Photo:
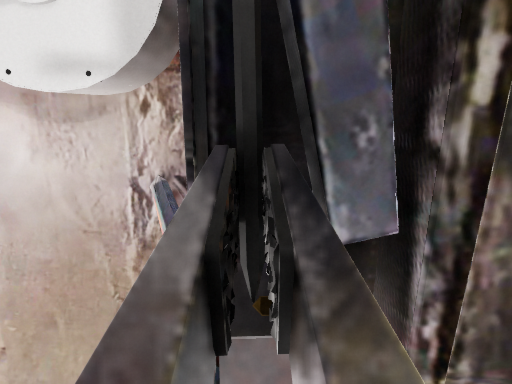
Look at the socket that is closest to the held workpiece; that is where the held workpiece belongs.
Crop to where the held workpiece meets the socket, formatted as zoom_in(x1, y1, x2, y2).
zoom_in(170, 190, 320, 340)
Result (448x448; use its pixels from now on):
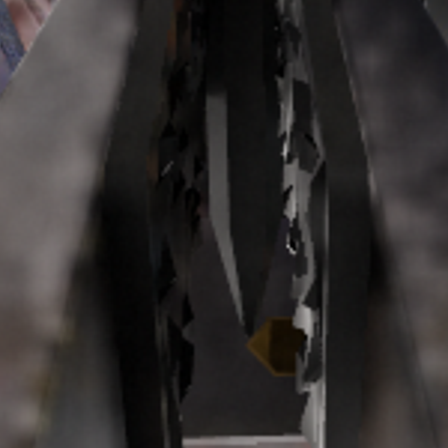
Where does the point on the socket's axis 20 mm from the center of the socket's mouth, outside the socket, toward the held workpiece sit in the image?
[302, 185]
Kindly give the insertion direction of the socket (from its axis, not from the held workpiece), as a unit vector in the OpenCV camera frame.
[-0.02, 0.96, 0.28]
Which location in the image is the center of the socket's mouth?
[296, 344]
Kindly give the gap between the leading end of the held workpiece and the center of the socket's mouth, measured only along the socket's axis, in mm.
3.3 mm
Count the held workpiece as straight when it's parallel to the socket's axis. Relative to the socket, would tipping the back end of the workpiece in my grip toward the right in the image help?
Yes
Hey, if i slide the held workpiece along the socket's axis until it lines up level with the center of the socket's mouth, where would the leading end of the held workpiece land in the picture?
[249, 360]
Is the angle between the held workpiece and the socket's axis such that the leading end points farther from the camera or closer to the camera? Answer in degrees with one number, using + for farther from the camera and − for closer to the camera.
-6
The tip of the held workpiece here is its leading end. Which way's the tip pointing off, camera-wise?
Toward the camera.
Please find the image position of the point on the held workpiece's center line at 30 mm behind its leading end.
[243, 69]
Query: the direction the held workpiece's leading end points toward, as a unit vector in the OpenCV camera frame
[0.02, 0.98, 0.18]
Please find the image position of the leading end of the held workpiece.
[249, 335]
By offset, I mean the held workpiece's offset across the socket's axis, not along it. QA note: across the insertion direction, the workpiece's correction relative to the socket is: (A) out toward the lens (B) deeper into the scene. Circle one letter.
B
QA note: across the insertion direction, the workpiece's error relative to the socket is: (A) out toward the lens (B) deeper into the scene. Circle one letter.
A
